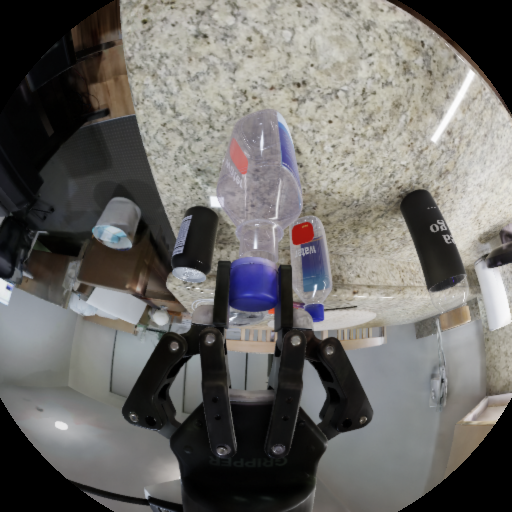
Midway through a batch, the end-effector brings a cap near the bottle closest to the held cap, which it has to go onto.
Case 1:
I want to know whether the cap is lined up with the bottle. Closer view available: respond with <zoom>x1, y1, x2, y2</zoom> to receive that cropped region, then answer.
<zoom>200, 230, 300, 330</zoom>
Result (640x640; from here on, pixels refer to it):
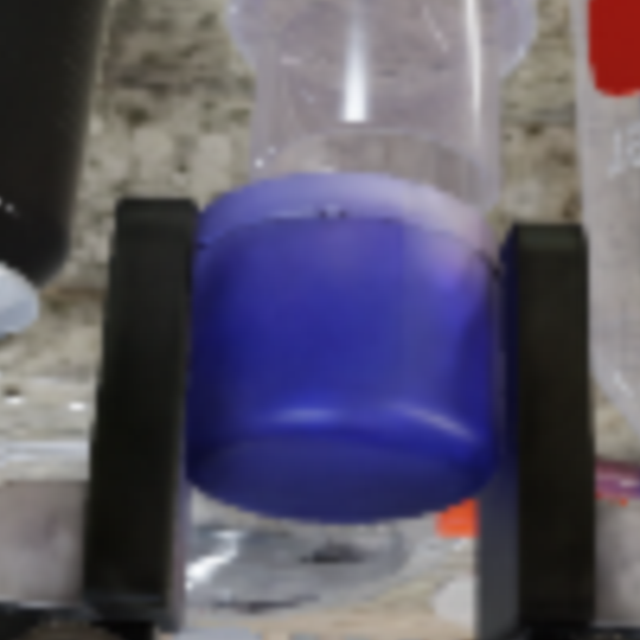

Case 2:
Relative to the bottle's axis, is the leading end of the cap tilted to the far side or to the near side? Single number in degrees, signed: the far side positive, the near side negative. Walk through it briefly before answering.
Leading end at (341, 254)
20 mm back along its center line: (335, 448)
If it were straight, that would be at (330, 453)
The difference has a component of 4.5 px to the near side
At about 3.04 px/mm, that's 4.5 / 3.04 = 1.5 mm
Its back end leans asin(1.5 / 20) = 4° that way, so its leading end points to the far side
Final answer: 4

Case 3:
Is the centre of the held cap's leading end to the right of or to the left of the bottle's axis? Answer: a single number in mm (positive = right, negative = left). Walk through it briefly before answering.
Leading end at (341, 254), bottle at (374, 186)
Gap along the axis ≈ 7.3 mm
Pushed straight on, it lands at (344, 188)
Its miss has a component of 29.7 px left
Scale that way ≈ 10.08 px/mm
Offset = 29.7 / 10.08 = 2.9 mm
Final answer: -2.9
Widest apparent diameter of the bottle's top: 257 px
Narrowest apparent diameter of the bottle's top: 120 px
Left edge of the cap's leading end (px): (183, 249)
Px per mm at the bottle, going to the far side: 4.7
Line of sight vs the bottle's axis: 62 deg
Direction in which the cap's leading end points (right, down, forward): [0.02, -0.84, 0.54]
